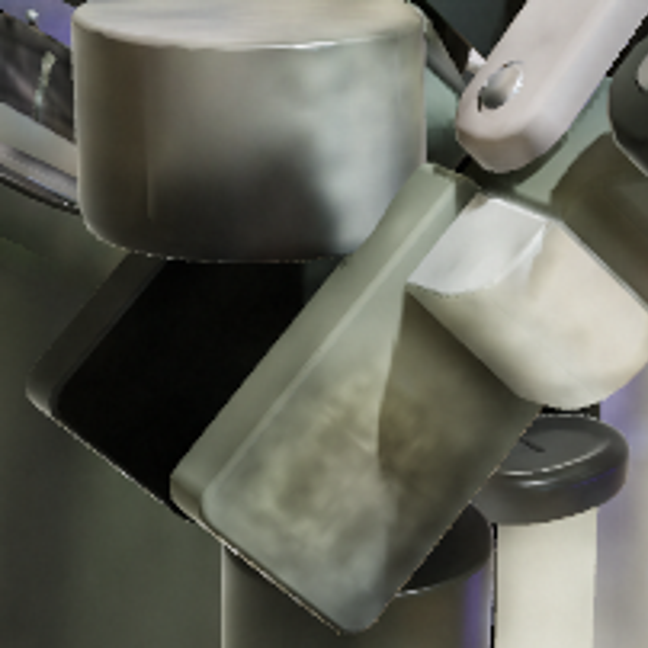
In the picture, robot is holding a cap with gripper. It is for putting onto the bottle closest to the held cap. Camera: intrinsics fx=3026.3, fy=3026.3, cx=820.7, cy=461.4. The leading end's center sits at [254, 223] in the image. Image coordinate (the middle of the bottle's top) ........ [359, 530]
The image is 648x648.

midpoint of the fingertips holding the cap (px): [184, 516]
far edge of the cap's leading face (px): [258, 184]
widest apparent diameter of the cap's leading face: 341 px
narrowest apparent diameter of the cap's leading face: 81 px
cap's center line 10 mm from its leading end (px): [251, 112]
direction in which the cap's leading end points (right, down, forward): [-0.04, 0.95, 0.31]

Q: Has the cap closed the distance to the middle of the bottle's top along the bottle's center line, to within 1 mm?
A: no
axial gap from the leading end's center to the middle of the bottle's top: 26.5 mm
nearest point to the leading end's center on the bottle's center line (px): [364, 261]
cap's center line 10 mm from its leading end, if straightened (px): [254, 117]
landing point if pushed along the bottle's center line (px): [253, 488]

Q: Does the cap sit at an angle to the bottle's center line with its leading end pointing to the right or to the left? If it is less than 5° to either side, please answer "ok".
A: ok

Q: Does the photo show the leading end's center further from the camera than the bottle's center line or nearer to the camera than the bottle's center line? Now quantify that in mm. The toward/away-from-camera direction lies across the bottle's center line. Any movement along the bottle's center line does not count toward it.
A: further, 8.1 mm

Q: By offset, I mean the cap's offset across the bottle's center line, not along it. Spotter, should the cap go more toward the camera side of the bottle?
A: Yes

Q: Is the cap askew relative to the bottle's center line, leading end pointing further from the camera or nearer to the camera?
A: nearer

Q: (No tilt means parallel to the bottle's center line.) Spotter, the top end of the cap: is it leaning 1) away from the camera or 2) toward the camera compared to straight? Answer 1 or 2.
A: 1
